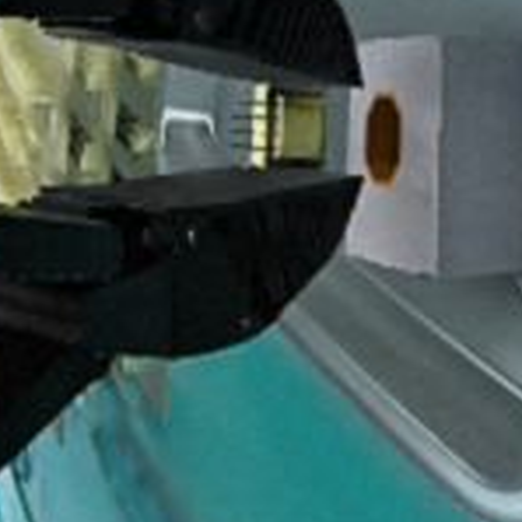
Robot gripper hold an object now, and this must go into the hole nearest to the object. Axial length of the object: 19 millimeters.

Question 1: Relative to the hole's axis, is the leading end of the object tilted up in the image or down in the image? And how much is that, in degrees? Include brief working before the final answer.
Leading end at (319, 128)
10 mm back along its center line: (278, 126)
If it were straight, that would be at (277, 127)
The difference has a component of 0.5 px up in the image
At about 4.84 px/mm, that's 0.5 / 4.84 = 0.1 mm
Its rear end leans asin(0.1 / 10) = 1° that way, so its leading end points down in the image
Answer: Down, 1°
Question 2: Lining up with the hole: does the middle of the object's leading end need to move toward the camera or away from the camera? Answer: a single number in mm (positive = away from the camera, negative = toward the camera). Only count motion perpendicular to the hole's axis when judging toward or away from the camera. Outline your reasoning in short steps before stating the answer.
Leading end at (319, 128), hole at (382, 138)
Gap along the axis ≈ 20.1 mm
Pushed straight in, it lands at (398, 131)
Its miss has a component of 15.9 px toward the camera
Scale that way ≈ 2.28 px/mm
Offset = 15.9 / 2.28 = 7.0 mm
Answer: 7.0
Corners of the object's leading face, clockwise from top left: (314, 87), (329, 87), (325, 171), (310, 169)
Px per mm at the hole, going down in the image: 4.3
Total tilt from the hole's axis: 1°
